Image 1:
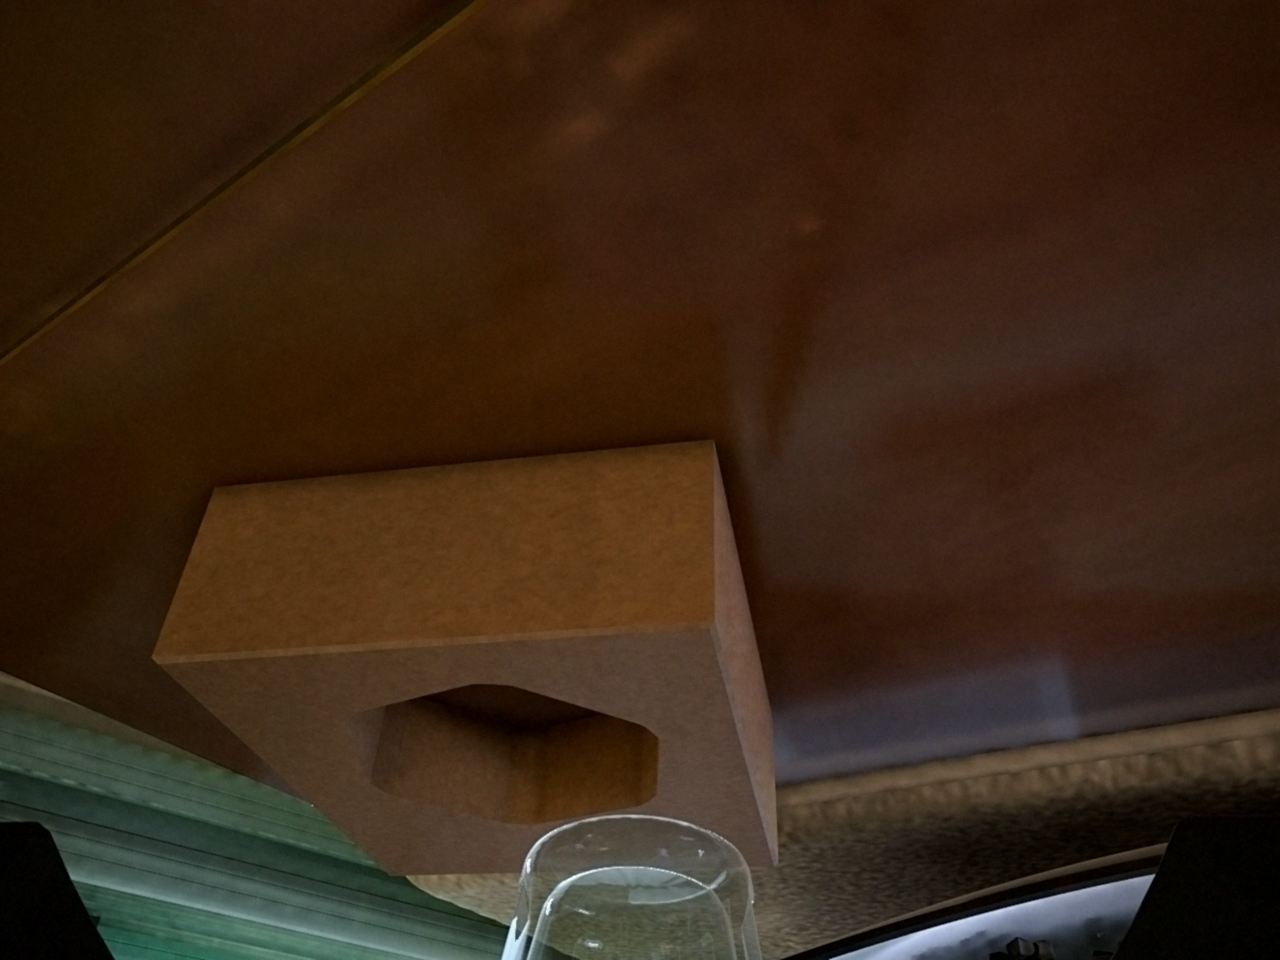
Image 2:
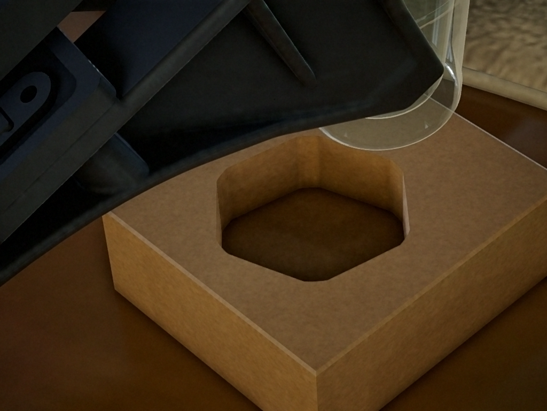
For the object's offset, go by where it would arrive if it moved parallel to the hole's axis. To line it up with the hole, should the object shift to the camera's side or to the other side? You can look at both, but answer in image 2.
the camera's side
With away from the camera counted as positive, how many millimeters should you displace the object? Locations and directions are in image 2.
-32.7 mm
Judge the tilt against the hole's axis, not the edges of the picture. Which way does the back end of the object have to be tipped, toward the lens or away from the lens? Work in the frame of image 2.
Away from the lens
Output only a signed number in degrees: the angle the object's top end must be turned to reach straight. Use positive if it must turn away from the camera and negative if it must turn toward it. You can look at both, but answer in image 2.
4
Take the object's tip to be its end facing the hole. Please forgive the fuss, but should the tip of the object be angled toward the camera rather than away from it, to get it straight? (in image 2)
Yes
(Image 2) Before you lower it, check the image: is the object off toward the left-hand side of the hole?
No
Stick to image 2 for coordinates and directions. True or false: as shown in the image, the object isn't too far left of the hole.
True
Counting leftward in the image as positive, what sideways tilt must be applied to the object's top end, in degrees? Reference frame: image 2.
-5°
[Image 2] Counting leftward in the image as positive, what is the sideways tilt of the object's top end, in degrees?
5°
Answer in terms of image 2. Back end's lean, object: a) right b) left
b
